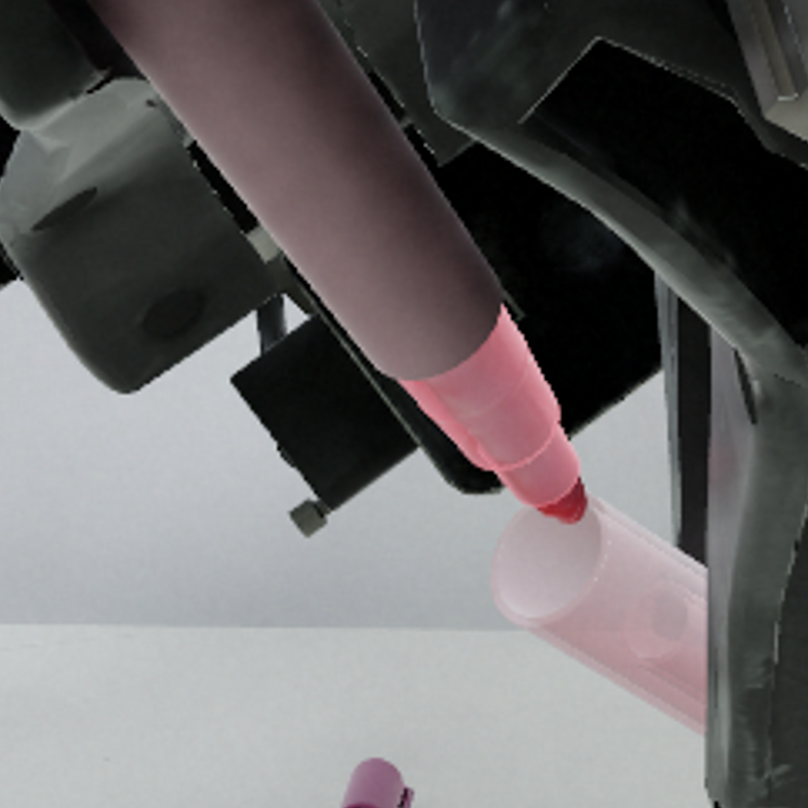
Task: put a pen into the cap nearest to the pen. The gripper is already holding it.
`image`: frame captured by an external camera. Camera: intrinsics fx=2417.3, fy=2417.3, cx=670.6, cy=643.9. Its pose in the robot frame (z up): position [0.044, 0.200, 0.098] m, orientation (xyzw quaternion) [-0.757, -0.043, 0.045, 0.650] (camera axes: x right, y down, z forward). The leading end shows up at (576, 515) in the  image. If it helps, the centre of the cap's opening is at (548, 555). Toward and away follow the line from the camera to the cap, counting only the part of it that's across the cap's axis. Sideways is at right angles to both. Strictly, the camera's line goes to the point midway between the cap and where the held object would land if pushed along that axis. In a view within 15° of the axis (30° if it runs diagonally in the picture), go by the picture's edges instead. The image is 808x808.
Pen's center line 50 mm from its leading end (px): (277, 97)
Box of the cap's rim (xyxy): [497, 495, 600, 615]
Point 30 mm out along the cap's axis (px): (302, 402)
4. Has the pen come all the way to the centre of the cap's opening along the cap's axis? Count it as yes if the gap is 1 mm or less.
Yes
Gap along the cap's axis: 1 mm
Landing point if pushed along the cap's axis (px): (582, 519)
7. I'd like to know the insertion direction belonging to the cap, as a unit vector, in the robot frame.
[0.47, 0.75, -0.46]
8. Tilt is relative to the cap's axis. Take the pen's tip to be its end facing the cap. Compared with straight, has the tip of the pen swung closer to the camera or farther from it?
farther
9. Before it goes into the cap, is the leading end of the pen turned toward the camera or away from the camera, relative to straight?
away
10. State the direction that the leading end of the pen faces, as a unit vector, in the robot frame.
[0.27, 0.73, -0.63]
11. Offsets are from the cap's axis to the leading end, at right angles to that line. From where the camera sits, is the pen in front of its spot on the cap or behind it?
in front
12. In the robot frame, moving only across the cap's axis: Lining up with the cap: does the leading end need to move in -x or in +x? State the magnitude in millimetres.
-x, 3 mm
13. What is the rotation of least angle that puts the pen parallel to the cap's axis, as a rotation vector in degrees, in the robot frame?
[8, -10, -8]
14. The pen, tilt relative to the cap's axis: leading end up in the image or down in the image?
Down
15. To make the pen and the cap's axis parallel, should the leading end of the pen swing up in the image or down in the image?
Up
